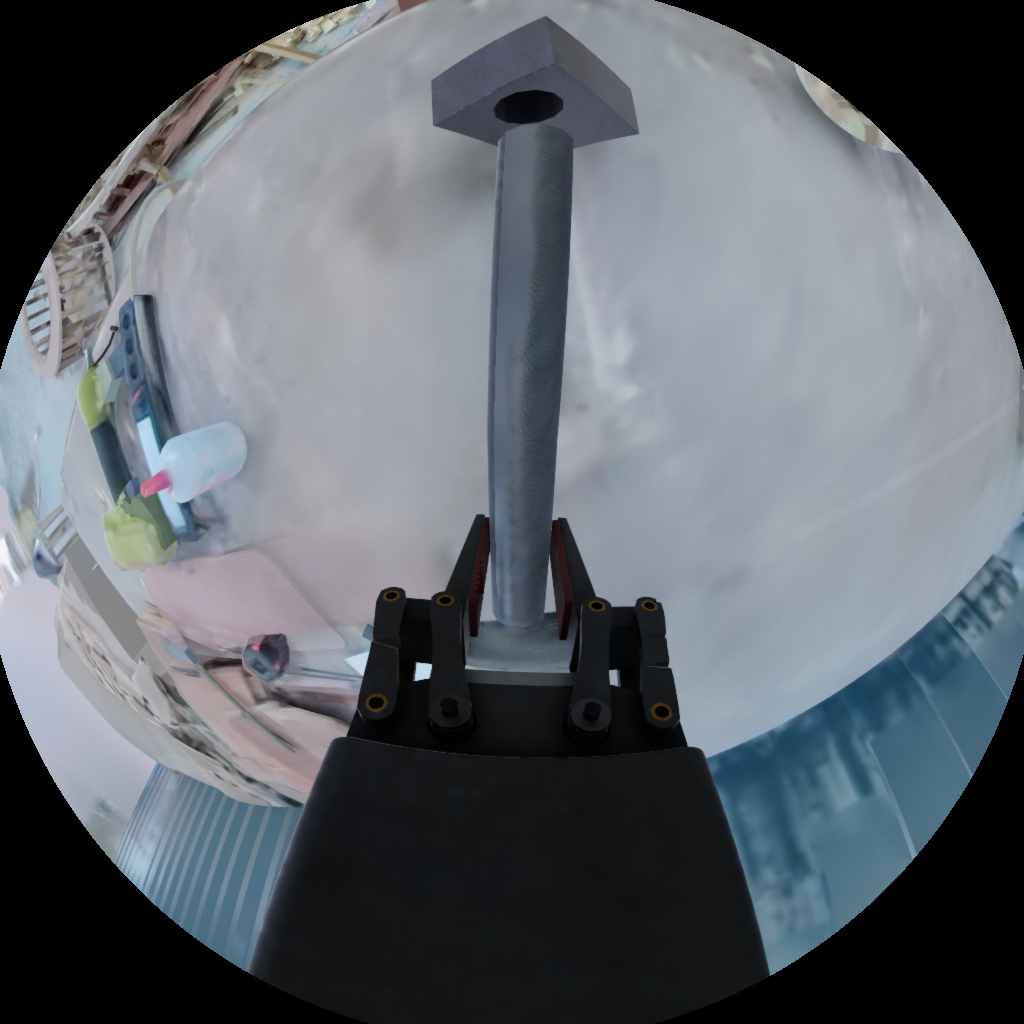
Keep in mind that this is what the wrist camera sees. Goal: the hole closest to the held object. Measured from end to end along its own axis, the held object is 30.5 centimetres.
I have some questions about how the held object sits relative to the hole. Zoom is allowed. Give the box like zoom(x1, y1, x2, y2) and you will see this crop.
zoom(320, 0, 750, 430)
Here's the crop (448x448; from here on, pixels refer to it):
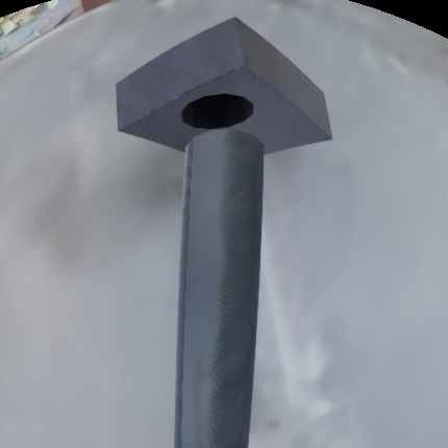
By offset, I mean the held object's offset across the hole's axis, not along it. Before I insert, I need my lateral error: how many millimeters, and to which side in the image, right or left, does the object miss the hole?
1.7 mm, right
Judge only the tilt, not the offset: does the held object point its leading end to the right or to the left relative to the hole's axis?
right
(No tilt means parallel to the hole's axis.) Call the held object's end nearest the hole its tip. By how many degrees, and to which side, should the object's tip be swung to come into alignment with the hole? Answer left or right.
5 degrees, left
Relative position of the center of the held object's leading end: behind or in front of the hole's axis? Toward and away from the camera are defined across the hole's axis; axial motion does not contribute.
in front
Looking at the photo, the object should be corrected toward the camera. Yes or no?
No
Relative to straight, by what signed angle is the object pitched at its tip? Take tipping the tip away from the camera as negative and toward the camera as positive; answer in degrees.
-5°
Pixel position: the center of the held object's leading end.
[224, 148]
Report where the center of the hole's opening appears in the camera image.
[217, 112]
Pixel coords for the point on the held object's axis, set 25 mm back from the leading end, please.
[223, 189]
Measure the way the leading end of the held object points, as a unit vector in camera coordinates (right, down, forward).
[0.03, -0.91, -0.41]
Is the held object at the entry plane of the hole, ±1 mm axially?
no
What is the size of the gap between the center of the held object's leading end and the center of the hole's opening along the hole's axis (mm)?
37.3
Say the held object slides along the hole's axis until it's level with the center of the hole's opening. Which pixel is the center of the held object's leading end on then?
[218, 94]
